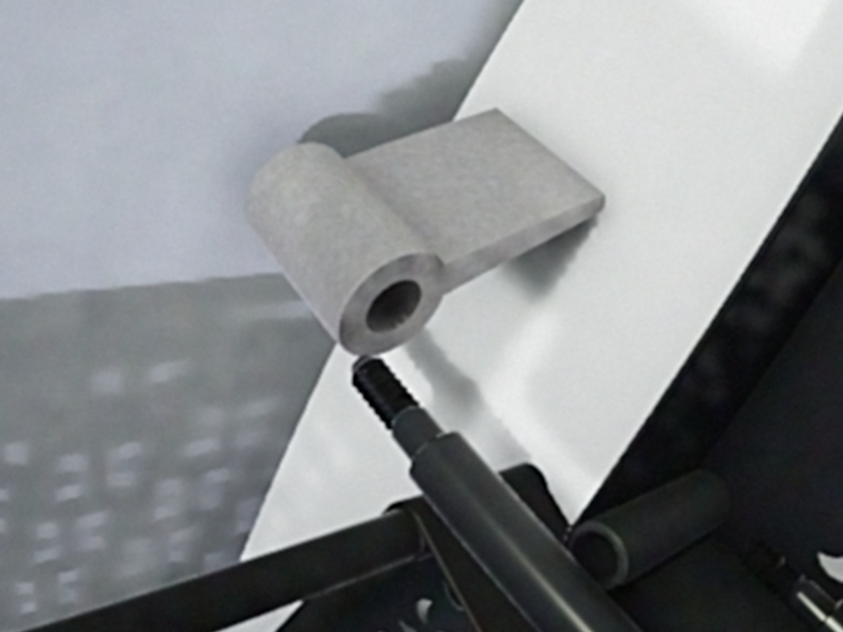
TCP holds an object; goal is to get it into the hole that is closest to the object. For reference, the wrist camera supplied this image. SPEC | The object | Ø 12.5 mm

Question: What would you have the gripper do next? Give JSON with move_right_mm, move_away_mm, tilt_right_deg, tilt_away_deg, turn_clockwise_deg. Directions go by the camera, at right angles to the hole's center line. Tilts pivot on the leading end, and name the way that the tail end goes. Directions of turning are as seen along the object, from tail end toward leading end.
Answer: {"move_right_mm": 12.7, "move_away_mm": 10.8, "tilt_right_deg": 1, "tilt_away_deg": 0, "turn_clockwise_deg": 0}

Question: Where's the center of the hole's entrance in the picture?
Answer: (394, 306)

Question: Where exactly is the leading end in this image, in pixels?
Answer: (361, 364)

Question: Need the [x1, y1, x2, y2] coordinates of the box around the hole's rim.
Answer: [365, 279, 421, 333]

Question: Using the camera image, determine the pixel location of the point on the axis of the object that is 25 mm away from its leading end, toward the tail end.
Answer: (434, 454)

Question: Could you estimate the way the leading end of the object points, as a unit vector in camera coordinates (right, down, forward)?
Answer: [-0.67, -0.65, 0.36]

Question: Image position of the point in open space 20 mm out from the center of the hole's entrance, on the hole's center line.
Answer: (448, 366)

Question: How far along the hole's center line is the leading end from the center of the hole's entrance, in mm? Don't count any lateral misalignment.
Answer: 13 mm

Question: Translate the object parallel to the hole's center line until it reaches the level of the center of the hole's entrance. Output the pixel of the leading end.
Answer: (328, 323)

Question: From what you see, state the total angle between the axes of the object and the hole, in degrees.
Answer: 1°
